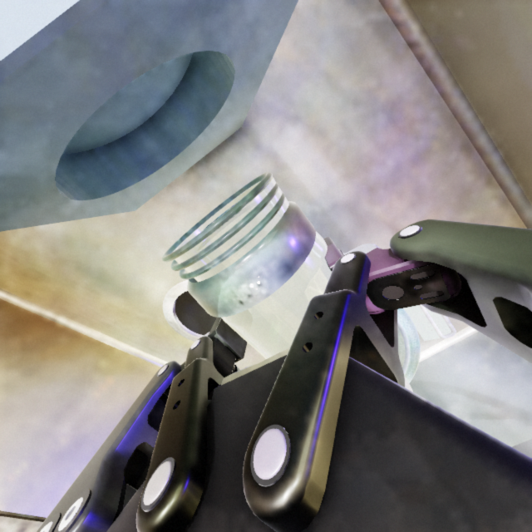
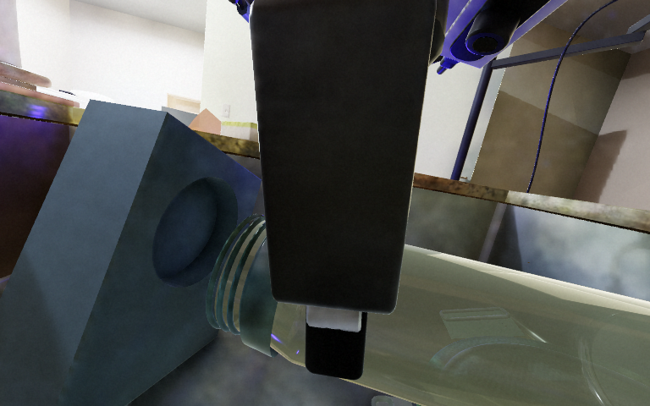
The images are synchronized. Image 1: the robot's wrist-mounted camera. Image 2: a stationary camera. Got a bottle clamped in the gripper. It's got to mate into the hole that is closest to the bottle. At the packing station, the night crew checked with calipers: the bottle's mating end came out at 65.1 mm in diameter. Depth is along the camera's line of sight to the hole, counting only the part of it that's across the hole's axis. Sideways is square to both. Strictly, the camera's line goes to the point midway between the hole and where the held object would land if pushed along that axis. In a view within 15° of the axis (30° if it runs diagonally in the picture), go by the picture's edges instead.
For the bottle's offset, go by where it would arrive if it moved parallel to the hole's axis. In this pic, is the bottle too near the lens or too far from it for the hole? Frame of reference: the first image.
Too far

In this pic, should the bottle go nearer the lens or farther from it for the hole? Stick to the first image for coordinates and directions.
Nearer

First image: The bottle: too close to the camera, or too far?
Too far
